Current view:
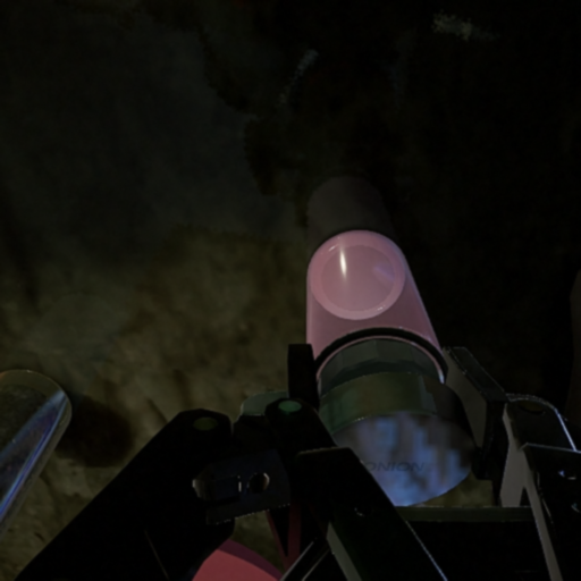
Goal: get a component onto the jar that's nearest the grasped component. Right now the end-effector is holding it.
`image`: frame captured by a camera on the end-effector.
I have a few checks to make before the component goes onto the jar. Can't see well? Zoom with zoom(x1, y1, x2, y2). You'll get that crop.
zoom(250, 260, 490, 500)
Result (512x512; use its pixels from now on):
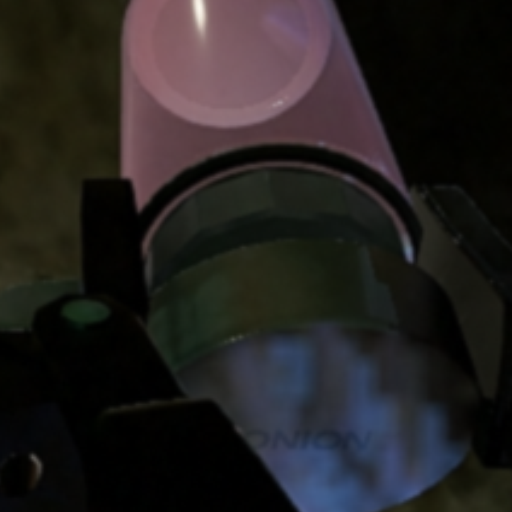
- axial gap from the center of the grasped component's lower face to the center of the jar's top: 5 mm
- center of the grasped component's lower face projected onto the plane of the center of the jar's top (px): (282, 323)
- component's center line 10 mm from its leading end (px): (300, 418)
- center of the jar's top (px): (282, 322)
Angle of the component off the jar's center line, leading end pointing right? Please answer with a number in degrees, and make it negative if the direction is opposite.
0
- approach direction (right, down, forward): [0.03, -0.46, 0.89]
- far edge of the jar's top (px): (301, 425)
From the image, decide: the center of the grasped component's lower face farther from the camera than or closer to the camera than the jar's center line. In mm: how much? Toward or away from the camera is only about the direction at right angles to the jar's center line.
0 mm
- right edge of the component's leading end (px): (457, 325)
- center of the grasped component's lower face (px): (287, 351)
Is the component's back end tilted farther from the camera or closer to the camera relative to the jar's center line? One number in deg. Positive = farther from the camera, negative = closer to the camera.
12
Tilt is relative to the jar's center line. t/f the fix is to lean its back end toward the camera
true
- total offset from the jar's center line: 0 mm
